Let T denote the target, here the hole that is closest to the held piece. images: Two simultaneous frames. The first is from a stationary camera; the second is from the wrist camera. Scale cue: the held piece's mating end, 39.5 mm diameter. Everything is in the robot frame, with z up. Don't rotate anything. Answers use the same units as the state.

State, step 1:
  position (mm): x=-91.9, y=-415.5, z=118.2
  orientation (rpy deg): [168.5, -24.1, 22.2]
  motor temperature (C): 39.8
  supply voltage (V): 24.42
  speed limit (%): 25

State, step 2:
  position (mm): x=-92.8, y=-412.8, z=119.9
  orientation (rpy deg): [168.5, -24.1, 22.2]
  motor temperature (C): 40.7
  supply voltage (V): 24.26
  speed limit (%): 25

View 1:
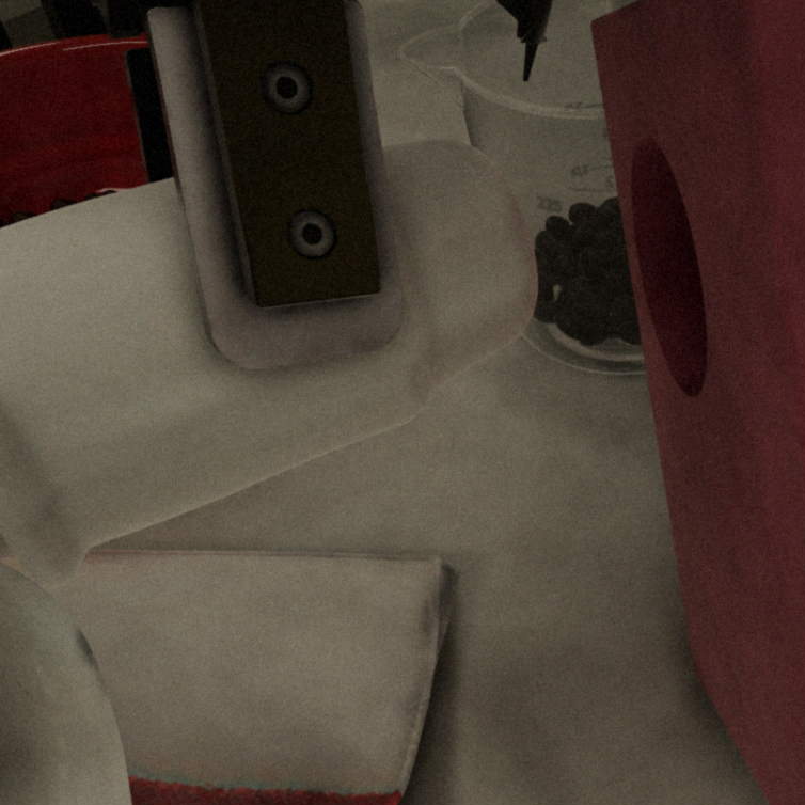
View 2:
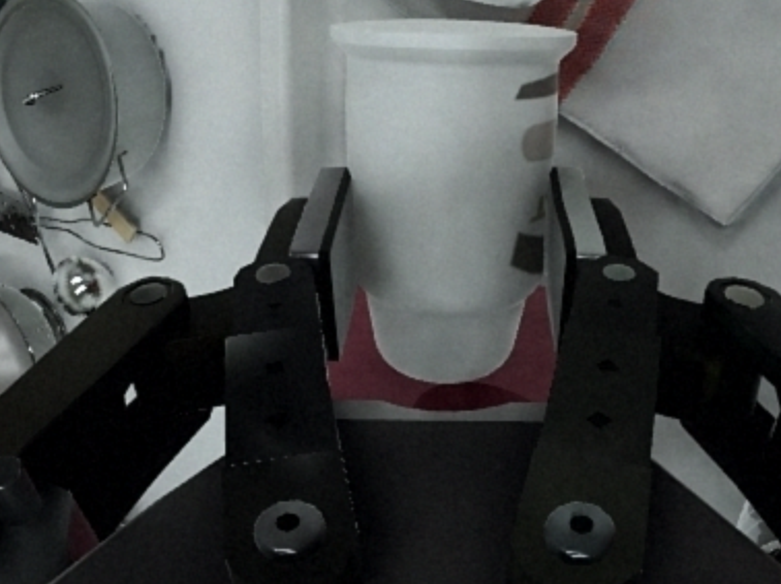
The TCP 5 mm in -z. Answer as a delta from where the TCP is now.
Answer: x=0.0, y=0.0, z=-5.0
